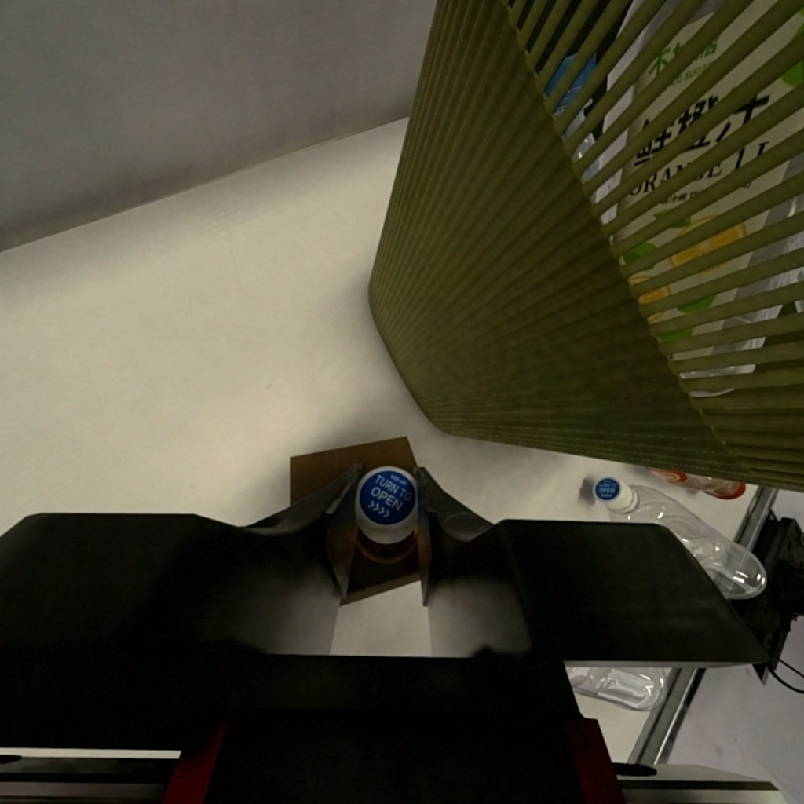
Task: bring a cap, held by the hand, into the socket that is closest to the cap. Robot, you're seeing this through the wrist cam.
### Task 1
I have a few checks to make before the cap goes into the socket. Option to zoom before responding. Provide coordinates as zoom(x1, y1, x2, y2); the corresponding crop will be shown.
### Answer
zoom(320, 450, 460, 590)
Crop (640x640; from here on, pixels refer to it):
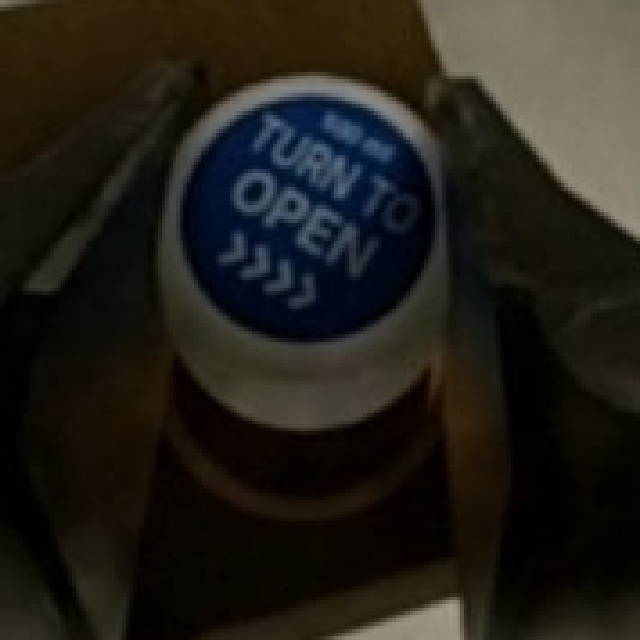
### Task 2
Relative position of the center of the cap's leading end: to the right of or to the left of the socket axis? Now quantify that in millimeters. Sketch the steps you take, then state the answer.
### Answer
Leading end at [309, 271], socket at [305, 343]
Gap along the axis ≈ 22.2 mm
Pushed straight in, it lands at [300, 347]
Its miss has a component of 4.8 px to the left
Scale that way ≈ 8.46 px/mm
Offset = 4.8 / 8.46 = 0.6 mm
Answer: Left, 0.6 mm
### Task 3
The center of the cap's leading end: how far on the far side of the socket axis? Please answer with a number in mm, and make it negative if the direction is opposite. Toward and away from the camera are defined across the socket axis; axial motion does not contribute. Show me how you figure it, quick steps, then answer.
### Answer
Leading end at [309, 271], socket at [305, 343]
Gap along the axis ≈ 22.2 mm
Pushed straight in, it lands at [300, 347]
Its miss has a component of 4.4 px nearer to the camera
Scale that way ≈ 8.8 px/mm
Offset = 4.4 / 8.8 = 0.5 mm
Answer: -0.5
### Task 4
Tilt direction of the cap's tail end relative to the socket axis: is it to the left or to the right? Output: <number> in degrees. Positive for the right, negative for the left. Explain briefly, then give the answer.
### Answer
Leading end at [309, 271]
10 mm back along its center line: [309, 231]
If it were straight, that would be at [315, 231]
The difference has a component of 5.7 px to the left
At about 10.07 px/mm, that's 5.7 / 10.07 = 0.6 mm
Its tail end leans asin(0.6 / 10) = 3° that way, so its leading end points to the right
Answer: -3
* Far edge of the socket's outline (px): [322, 213]
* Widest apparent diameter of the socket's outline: 285 px
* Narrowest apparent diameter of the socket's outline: 272 px
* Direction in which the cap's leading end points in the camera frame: [-0.03, 0.69, 0.72]
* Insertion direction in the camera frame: [-0.09, 0.69, 0.72]
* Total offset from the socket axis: 0.8 mm
